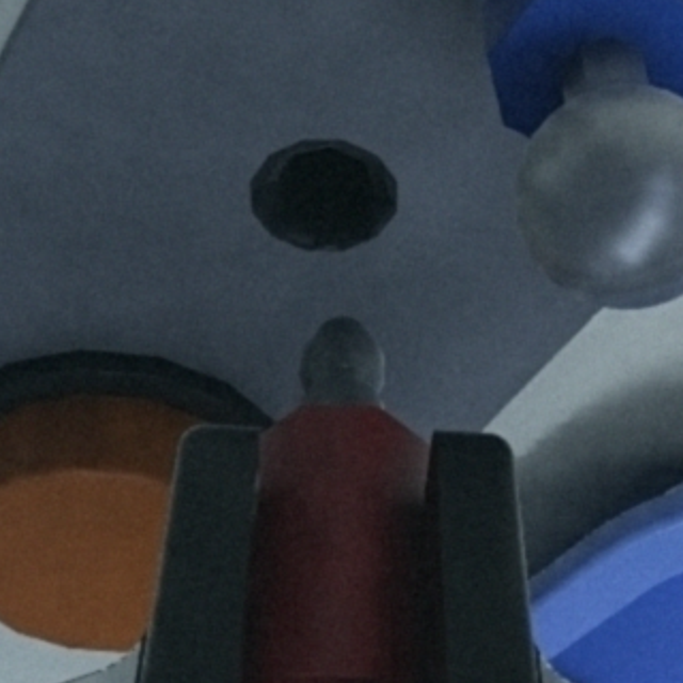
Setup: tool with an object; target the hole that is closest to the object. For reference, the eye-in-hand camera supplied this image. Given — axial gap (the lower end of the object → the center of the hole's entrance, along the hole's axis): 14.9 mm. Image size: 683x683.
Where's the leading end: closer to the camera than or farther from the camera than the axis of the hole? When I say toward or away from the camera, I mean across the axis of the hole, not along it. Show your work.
Leading end at (342, 334), hole at (324, 197)
Gap along the axis ≈ 14.9 mm
Pushed straight in, it lands at (343, 231)
Its miss has a component of 34.1 px farther from the camera
Scale that way ≈ 7.26 px/mm
Offset = 34.1 / 7.26 = 4.7 mm
Final answer: Farther
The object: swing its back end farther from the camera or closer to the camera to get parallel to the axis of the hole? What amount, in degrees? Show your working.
If it were straight, the object would be seen about 46° from end-on
It's seen about 41° from end-on
Its back end leans 46 - 41 = 5° closer to the camera, so its leading end points farther from the camera
Final answer: 5° farther
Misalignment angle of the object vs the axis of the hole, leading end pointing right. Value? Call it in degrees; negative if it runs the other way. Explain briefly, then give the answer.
Leading end at (342, 334)
30 mm back along its center line: (337, 574)
If it were straight, that would be at (341, 591)
The difference has a component of 4.5 px left
At about 12.03 px/mm, that's 4.5 / 12.03 = 0.4 mm
Its back end leans asin(0.4 / 30) = 1° that way, so its leading end points right
Final answer: 1
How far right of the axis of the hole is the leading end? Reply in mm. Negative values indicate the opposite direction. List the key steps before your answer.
Leading end at (342, 334), hole at (324, 197)
Gap along the axis ≈ 14.9 mm
Pushed straight in, it lands at (343, 231)
Its miss has a component of 19.8 px right
Scale that way ≈ 9.68 px/mm
Offset = 19.8 / 9.68 = 2.0 mm
Final answer: 2.0
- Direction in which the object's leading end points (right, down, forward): [0.00, -0.64, 0.77]
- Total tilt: 5°
